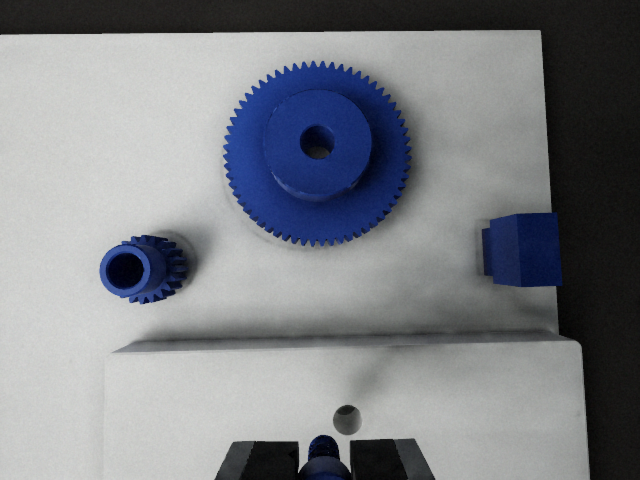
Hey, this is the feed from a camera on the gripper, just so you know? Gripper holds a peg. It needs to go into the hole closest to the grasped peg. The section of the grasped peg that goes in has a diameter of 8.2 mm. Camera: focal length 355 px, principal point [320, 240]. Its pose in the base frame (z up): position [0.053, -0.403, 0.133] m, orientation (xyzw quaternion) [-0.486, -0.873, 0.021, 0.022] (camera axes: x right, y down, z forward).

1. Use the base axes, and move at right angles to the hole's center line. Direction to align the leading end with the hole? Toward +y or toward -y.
+y
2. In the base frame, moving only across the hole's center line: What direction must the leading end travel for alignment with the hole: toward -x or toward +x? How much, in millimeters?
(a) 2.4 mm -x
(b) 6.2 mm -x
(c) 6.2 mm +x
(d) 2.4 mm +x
b
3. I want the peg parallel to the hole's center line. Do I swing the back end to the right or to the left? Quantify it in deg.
0°
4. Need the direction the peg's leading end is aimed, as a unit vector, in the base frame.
[0.10, 0.08, -0.99]
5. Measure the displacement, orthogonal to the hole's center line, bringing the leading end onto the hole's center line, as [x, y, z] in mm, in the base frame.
[-6.2, 5.5, 0.0]
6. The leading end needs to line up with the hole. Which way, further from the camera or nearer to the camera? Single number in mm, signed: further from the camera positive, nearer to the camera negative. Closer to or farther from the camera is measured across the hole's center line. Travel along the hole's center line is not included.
-1.3
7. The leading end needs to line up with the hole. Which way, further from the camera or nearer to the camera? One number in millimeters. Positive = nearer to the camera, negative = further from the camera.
1.3
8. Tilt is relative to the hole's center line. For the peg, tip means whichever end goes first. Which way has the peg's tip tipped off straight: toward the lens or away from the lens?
Away from the lens, by 7°.
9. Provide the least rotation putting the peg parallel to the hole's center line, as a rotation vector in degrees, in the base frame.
[-5, 6, 0]
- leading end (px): [323, 450]
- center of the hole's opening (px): [347, 420]
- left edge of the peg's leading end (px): [308, 452]
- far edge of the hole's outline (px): [349, 435]
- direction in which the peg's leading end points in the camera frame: [0.00, 0.19, 0.98]
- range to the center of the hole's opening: 12.4 cm
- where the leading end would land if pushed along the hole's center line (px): [322, 428]
